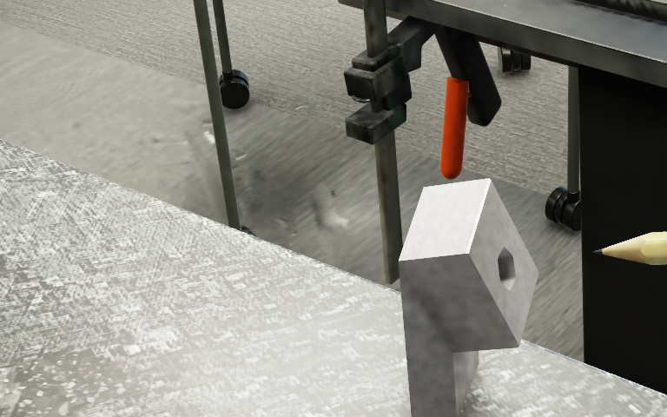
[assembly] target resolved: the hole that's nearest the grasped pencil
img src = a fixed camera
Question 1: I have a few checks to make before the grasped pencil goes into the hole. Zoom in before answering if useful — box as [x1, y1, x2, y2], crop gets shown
[457, 120, 667, 330]
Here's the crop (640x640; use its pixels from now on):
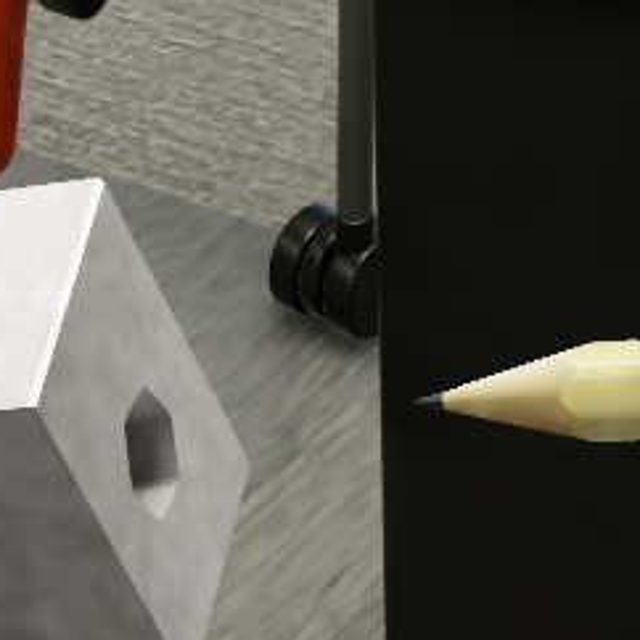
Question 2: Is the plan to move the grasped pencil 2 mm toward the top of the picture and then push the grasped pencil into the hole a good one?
Not yet. That move goes the wrong way. Tilt the grasped pencil's rear end 2.6° toward the top of the picture and 2.8° further from the camera, pivoting on its leading end. Move the grasped pencil 2 mm toward the bottom of the picture. Then guide it straight in.
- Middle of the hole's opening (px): [152, 453]
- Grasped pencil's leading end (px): [414, 403]
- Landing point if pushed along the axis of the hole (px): [153, 430]
